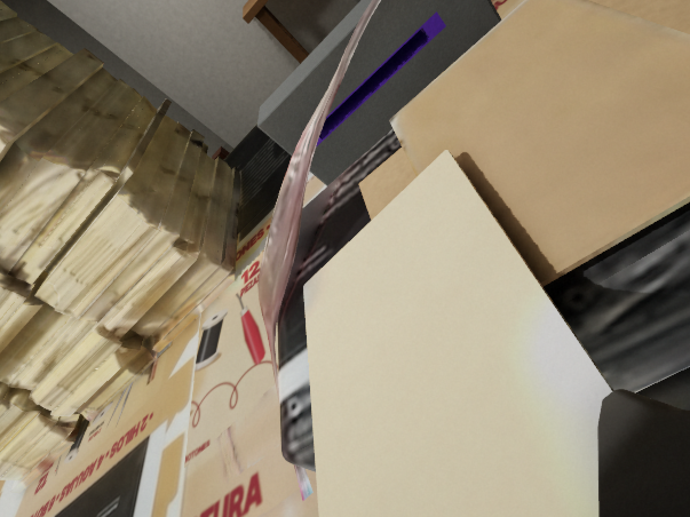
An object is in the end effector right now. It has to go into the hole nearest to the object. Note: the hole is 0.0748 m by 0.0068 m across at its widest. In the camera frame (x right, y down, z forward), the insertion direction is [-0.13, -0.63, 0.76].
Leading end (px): [369, 225]
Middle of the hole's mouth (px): [368, 87]
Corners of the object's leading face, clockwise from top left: [303, 285], [446, 148], [449, 151], [306, 286]
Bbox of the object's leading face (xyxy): [303, 148, 449, 286]
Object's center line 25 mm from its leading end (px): [383, 278]
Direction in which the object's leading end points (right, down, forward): [-0.14, -0.64, 0.76]
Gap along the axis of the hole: 104.5 mm
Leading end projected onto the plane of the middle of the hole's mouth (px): [338, 107]
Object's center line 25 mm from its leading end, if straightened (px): [382, 277]
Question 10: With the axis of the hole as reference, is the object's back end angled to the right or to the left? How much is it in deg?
0 degrees
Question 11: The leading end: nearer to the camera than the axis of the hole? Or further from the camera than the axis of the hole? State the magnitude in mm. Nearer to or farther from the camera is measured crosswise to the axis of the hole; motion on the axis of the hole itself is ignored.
3.7 mm further
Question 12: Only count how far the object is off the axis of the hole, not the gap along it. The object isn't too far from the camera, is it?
Yes, it is.
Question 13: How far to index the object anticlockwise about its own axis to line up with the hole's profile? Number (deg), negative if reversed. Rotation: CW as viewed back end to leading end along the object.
-6
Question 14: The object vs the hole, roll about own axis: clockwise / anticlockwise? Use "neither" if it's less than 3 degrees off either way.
Anticlockwise
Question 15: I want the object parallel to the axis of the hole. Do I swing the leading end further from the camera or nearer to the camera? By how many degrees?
1 degree further
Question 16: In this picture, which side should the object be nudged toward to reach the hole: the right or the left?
It should be nudged toward the right.
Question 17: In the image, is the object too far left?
Yes
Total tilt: 1 degree
